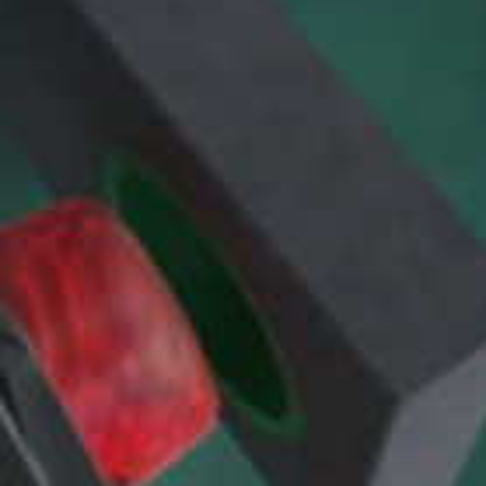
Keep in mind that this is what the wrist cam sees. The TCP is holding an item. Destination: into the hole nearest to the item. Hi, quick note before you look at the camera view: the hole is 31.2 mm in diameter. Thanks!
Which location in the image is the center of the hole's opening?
(199, 296)
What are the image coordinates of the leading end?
(159, 303)
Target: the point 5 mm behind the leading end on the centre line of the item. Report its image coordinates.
(115, 329)
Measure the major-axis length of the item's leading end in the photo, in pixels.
259
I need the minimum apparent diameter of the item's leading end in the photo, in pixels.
39
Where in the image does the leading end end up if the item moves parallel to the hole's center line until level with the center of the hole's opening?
(220, 264)
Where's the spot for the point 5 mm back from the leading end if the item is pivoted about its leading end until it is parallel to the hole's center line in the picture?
(117, 330)
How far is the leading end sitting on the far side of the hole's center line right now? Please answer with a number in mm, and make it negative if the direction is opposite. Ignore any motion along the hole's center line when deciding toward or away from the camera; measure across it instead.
-15
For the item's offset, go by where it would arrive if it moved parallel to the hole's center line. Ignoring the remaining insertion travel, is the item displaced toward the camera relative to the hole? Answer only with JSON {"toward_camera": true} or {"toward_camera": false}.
{"toward_camera": true}
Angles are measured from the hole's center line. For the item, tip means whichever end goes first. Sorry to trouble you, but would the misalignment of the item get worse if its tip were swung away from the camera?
No
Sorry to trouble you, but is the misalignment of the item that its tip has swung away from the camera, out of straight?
No
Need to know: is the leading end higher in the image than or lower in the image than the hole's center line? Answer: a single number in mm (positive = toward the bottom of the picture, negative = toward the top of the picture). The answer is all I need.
-2
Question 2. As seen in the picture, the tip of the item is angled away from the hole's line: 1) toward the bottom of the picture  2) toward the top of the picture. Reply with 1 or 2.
1
